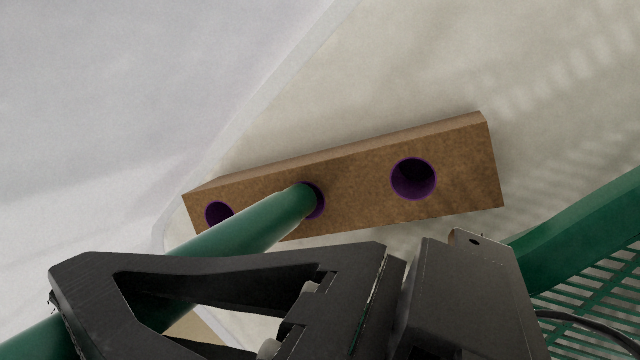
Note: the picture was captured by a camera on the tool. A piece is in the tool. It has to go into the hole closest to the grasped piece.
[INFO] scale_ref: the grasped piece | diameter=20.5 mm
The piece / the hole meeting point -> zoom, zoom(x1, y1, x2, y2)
zoom(230, 150, 360, 280)
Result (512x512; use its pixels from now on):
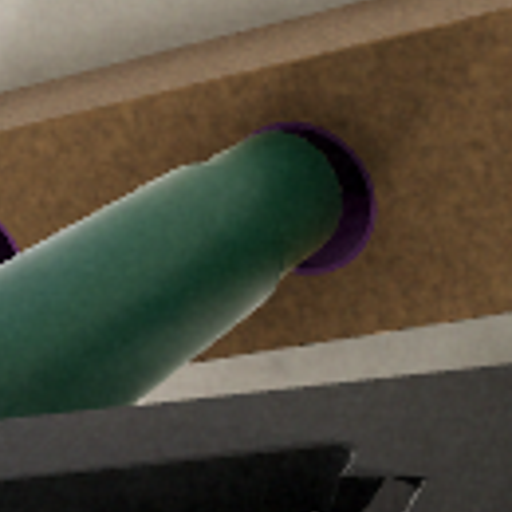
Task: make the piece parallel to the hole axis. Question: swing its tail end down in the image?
Yes
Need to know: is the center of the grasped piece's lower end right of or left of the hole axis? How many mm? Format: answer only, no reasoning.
Left, 1.2 mm
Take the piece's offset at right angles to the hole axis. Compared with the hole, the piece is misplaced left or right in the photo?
Left
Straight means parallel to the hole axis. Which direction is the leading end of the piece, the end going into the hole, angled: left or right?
right
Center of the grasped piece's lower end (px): (282, 193)
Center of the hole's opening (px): (298, 199)
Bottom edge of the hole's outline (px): (299, 268)
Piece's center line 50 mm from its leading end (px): (79, 328)
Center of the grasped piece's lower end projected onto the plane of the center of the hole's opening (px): (290, 186)
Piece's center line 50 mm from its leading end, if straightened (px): (117, 347)
